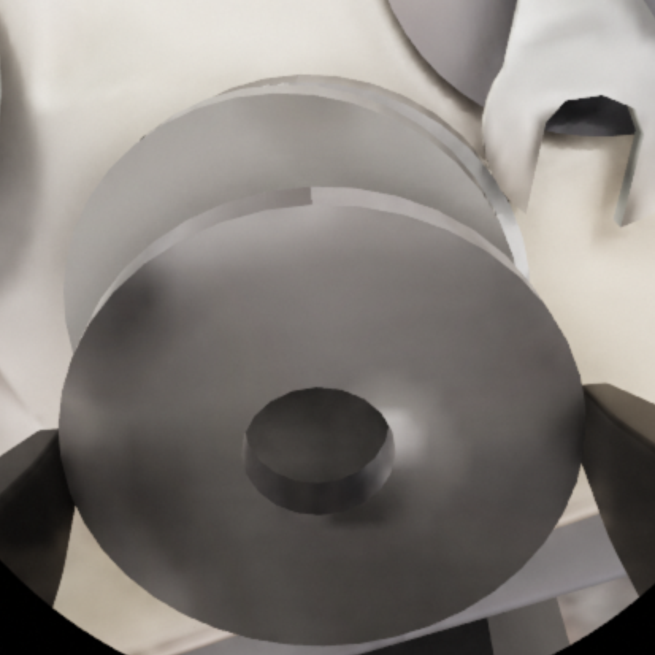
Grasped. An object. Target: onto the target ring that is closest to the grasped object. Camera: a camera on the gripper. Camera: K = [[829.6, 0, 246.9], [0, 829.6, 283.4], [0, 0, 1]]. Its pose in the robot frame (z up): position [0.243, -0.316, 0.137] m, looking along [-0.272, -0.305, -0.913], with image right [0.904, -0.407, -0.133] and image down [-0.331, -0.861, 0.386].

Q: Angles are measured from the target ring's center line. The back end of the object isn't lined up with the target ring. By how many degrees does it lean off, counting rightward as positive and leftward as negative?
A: +6°

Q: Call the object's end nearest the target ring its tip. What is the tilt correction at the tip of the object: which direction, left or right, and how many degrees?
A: Right, 6°

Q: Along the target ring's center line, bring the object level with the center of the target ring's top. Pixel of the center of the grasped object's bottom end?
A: x=321, y=376

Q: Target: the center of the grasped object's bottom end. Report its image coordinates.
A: x=316, y=423

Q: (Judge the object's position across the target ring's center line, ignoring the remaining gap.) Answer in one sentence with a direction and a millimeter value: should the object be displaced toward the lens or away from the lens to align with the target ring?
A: It should be displaced 9 mm toward the lens.

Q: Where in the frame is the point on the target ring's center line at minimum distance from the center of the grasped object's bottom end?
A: x=274, y=365

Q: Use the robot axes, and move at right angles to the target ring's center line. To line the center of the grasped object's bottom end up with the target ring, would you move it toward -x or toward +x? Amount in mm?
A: 2 mm -x

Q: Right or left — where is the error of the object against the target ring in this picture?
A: Right

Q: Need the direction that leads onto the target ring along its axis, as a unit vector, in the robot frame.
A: [0.00, 0.00, -1.00]

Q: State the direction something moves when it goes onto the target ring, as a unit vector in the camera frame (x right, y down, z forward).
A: [0.13, -0.39, 0.91]

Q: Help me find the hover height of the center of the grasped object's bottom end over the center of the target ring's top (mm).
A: 14

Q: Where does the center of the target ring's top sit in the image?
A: x=284, y=323

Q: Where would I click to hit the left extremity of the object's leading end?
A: x=70, y=395

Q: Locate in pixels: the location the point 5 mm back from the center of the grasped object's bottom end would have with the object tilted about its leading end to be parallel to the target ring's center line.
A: x=314, y=442

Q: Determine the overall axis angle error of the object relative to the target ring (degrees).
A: 6
